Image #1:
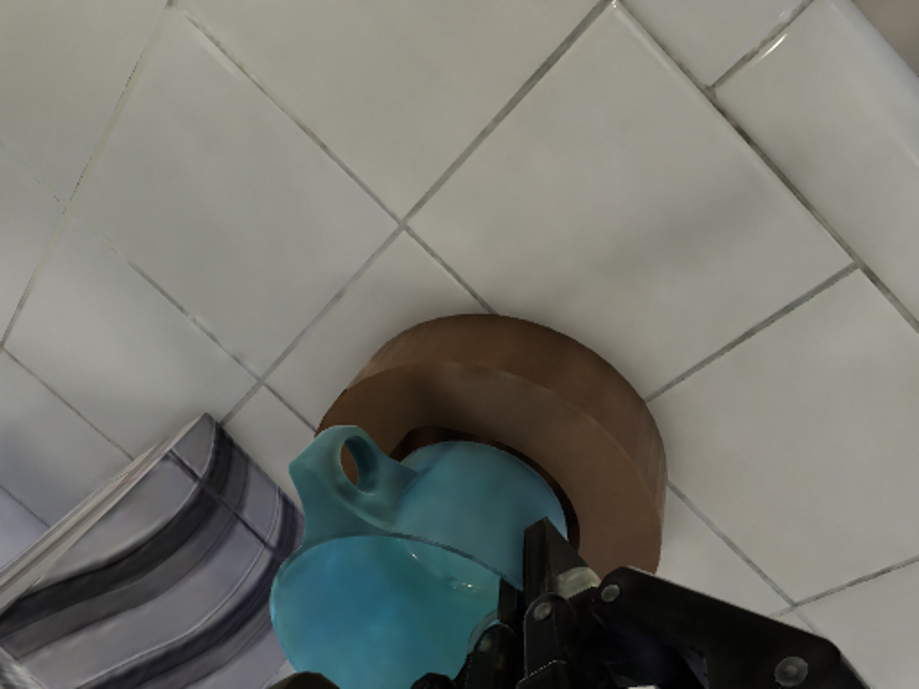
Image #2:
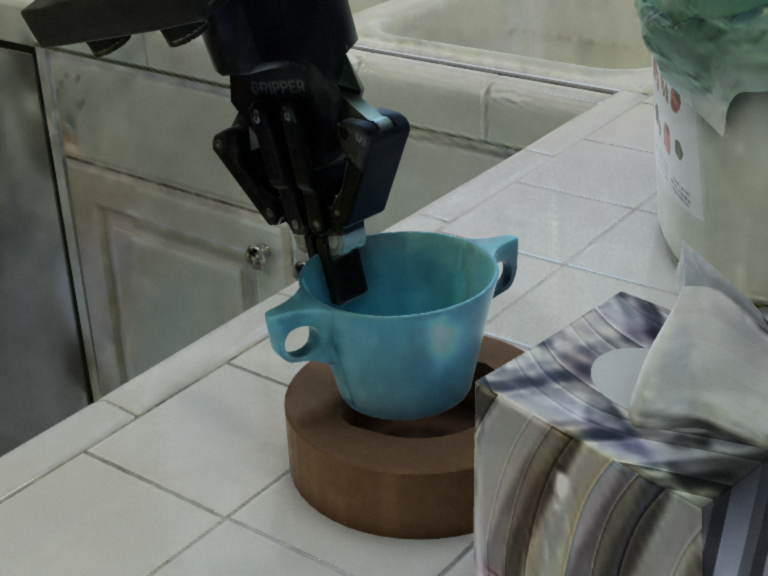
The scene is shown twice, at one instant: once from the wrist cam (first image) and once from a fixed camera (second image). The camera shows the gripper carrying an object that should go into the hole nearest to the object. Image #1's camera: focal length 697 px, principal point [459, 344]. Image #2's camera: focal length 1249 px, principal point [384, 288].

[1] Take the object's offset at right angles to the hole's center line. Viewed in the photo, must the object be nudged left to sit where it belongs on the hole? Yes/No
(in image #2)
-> No
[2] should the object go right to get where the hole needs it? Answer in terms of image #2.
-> yes
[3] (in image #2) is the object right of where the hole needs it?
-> no
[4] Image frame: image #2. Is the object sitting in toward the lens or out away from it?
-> out
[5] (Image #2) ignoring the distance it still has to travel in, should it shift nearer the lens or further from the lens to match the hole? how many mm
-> nearer the lens, 1.7 mm
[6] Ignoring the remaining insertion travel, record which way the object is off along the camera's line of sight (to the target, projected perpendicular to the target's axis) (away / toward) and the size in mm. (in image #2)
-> Away, 1.7 mm
